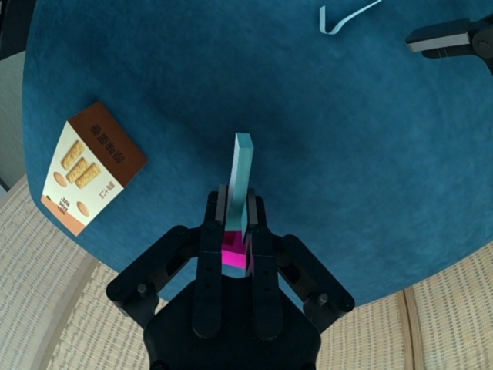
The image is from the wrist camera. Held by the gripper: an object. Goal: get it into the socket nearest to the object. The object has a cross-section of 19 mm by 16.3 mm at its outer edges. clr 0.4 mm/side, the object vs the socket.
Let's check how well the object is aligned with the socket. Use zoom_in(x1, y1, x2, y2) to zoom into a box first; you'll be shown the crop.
zoom_in(140, 130, 290, 280)
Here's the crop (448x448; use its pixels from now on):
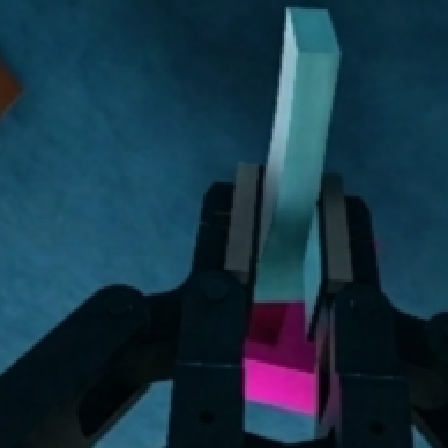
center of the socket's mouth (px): [257, 316]
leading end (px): [270, 274]
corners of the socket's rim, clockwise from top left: [239, 287], [289, 299], [276, 347], [223, 334]
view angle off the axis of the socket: 37°
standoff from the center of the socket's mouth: 32.4 mm
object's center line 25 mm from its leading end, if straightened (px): [278, 210]
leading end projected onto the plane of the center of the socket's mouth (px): [263, 340]
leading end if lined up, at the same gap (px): [264, 249]

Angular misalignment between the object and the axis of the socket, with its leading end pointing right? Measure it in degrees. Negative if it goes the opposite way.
0

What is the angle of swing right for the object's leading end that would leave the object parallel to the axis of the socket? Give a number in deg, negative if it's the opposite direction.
0

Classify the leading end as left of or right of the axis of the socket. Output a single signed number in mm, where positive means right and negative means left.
2.6

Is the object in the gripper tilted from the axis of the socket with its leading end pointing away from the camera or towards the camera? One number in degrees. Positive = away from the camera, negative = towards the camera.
-1

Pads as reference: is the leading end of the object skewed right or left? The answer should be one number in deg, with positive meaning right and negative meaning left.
1

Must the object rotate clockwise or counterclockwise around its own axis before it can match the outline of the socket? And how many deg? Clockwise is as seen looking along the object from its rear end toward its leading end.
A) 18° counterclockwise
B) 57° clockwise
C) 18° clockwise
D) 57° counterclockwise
C

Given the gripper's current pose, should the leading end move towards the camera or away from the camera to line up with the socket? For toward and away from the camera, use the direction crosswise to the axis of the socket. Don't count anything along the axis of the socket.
away
